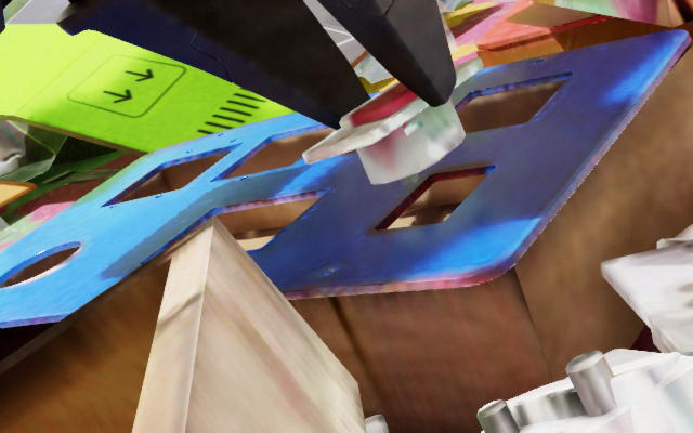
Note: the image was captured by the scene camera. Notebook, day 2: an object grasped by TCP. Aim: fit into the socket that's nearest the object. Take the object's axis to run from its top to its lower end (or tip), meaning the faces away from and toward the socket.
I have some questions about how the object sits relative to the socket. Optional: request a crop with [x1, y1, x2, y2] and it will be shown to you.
[320, 60, 530, 270]
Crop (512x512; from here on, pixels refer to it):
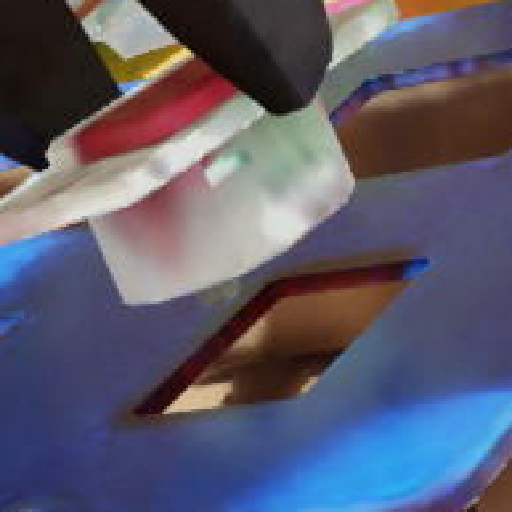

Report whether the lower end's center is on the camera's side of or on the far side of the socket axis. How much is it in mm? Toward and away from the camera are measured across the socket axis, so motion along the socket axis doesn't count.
far side, 6.1 mm

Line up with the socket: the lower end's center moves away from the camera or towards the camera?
towards

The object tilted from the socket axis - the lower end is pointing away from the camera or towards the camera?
towards

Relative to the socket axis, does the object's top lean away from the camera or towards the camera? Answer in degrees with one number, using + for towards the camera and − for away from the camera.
-6.2
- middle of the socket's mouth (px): [286, 336]
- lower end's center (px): [255, 273]
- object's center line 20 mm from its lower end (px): [176, 97]
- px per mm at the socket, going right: 9.9
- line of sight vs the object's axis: 79.5 degrees
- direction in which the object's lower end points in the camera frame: [0.41, 0.89, 0.19]
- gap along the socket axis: 5.6 mm
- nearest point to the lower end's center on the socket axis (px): [268, 286]
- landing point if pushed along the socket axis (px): [272, 321]
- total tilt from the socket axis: 7.4 degrees
